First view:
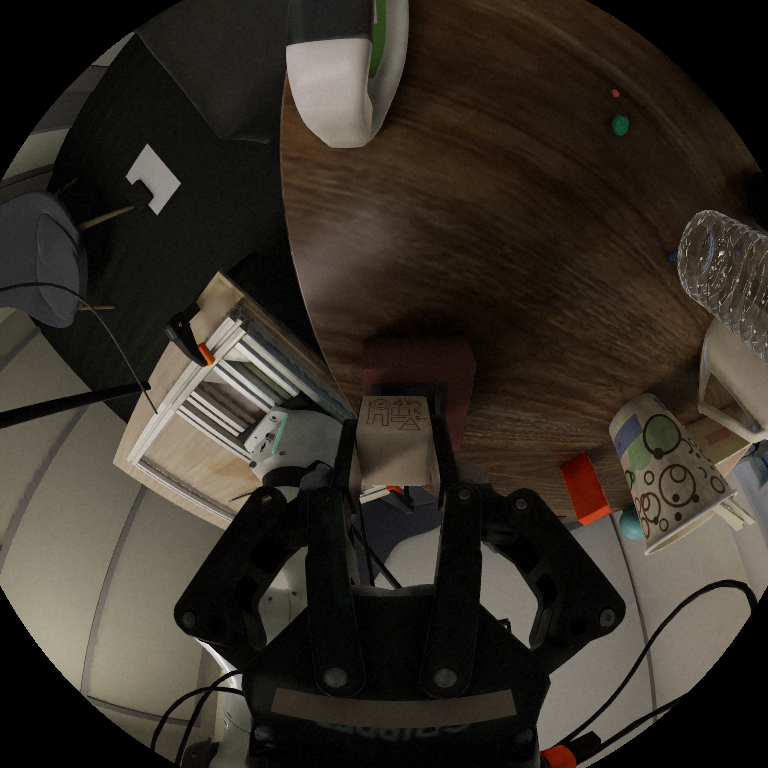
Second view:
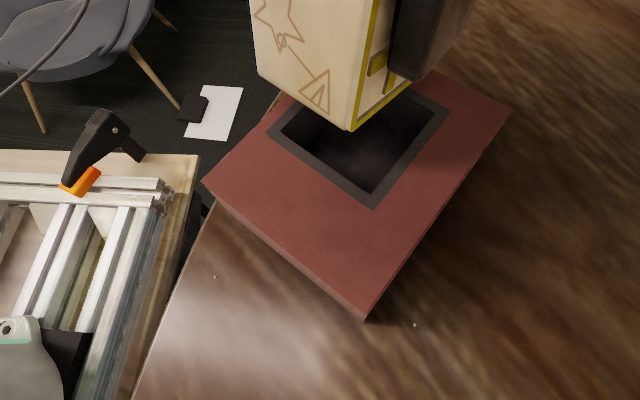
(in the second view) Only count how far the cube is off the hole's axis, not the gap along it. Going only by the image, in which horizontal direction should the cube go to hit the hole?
Rightward
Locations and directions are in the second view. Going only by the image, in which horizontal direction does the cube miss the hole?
Leftward
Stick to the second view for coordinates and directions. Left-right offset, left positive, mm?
5.2 mm
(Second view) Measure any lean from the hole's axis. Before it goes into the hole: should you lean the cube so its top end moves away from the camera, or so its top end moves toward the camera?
toward
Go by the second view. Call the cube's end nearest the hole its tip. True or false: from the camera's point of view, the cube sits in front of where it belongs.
False
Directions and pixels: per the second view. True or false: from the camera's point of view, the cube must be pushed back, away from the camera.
False
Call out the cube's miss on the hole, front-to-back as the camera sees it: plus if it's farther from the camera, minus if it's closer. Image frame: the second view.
+6.8 mm
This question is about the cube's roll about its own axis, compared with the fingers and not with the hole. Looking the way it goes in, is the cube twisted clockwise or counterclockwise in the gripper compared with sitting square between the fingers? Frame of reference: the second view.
It's twisted clockwise in the gripper.
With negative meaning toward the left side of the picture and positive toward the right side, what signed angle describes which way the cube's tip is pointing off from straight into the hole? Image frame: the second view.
-9°
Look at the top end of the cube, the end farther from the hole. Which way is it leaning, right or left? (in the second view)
Right
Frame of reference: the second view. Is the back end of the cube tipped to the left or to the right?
right
